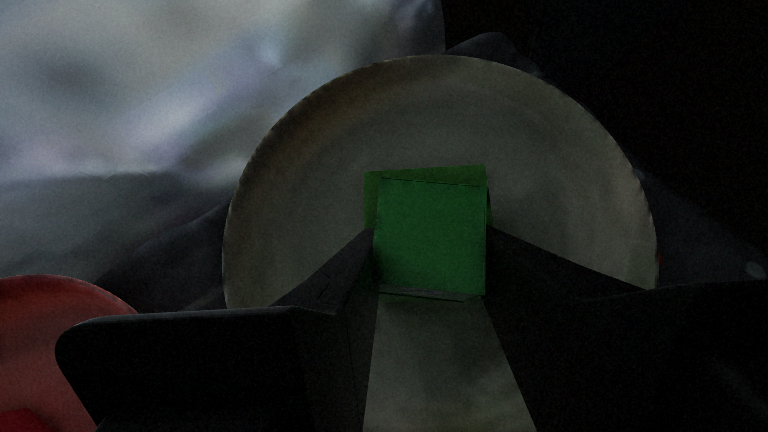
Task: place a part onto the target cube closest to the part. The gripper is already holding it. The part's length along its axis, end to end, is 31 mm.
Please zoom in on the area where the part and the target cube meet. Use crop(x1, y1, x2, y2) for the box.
crop(240, 110, 540, 410)
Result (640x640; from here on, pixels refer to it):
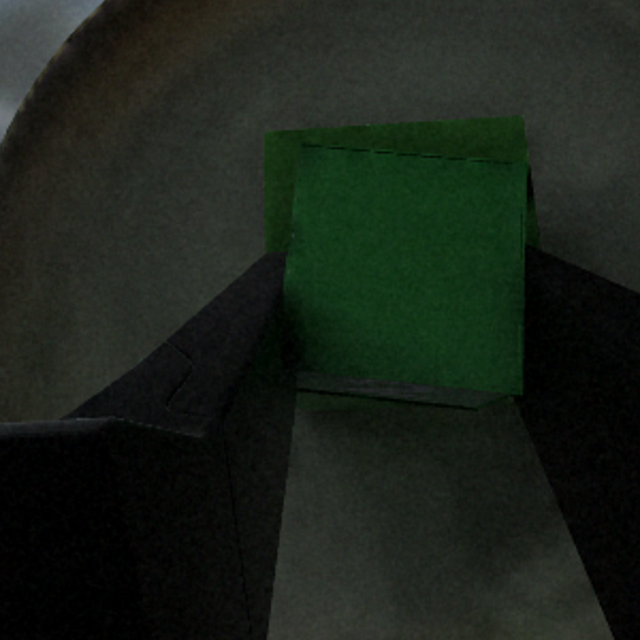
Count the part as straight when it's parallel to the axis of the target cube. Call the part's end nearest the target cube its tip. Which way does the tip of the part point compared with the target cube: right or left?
Left
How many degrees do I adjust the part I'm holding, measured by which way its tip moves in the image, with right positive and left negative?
4.0°
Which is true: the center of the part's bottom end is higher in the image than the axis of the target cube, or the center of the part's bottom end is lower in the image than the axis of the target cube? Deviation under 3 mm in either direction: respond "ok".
lower
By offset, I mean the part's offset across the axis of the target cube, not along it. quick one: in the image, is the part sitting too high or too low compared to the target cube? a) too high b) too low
b
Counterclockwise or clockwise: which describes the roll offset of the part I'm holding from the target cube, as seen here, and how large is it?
Clockwise, 7.5°.
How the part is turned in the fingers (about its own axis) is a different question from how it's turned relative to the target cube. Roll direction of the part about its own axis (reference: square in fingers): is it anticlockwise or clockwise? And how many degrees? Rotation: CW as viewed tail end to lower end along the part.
clockwise, 9.2 deg
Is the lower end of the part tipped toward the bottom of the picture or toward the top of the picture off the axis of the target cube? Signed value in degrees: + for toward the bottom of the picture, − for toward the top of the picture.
-0.7
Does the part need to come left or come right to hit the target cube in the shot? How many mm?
Right, 2.6 mm
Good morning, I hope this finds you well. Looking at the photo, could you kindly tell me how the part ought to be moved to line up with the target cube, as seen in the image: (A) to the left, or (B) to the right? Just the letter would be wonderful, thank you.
B
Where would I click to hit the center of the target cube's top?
(400, 245)
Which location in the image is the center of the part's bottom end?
(388, 308)
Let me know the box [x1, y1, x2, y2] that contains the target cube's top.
[264, 113, 559, 390]
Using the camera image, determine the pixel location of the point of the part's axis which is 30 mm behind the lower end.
(405, 262)
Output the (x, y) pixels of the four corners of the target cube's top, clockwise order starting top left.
(264, 130), (524, 113), (559, 380), (264, 390)
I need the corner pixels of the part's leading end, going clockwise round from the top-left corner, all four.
(307, 214), (483, 230), (476, 411), (287, 390)
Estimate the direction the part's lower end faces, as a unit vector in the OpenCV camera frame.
[0.03, 0.31, 0.95]
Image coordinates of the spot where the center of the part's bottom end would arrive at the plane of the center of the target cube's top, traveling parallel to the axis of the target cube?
(388, 312)
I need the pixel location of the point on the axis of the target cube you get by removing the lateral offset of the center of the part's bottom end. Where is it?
(400, 239)
